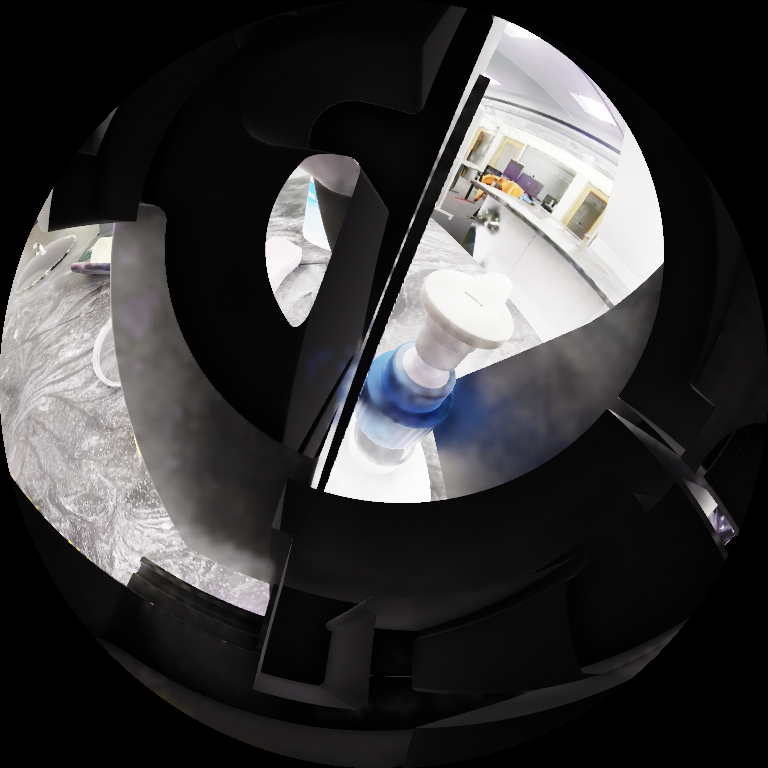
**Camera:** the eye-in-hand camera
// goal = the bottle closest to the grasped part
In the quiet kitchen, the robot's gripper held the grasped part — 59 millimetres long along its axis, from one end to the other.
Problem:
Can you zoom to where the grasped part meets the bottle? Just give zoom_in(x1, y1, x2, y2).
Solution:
zoom_in(220, 240, 500, 520)
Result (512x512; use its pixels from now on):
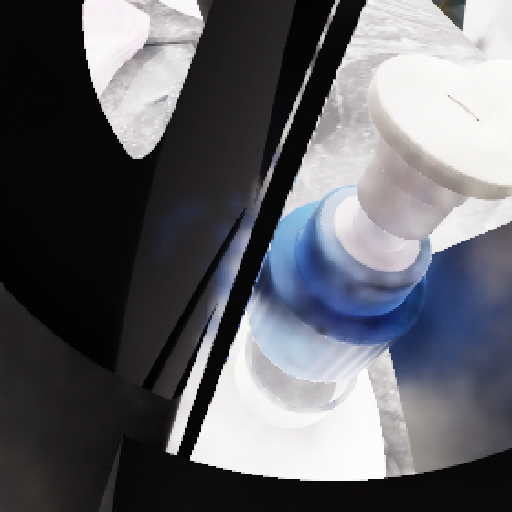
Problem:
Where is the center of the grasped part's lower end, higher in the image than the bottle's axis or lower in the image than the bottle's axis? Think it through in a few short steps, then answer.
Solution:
Lower end at (316, 315), bottle at (304, 356)
Gap along the axis ≈ 7.5 mm
Pushed straight on, it lands at (306, 330)
Its miss has a component of 26.3 px up in the image
Scale that way ≈ 4.18 px/mm
Offset = 26.3 / 4.18 = 6.3 mm
Answer: Higher
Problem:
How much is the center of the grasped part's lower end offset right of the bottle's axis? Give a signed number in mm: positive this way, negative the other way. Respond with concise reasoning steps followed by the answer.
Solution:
Lower end at (316, 315), bottle at (304, 356)
Gap along the axis ≈ 7.5 mm
Pushed straight on, it lands at (306, 330)
Its miss has a component of 2.4 px right
Scale that way ≈ 4.38 px/mm
Offset = 2.4 / 4.38 = 0.5 mm
Answer: 0.5
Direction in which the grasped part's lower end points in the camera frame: [-0.28, 0.52, 0.81]
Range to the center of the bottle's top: 10.6 cm
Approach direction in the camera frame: [-0.28, 0.51, 0.81]
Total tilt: 0°
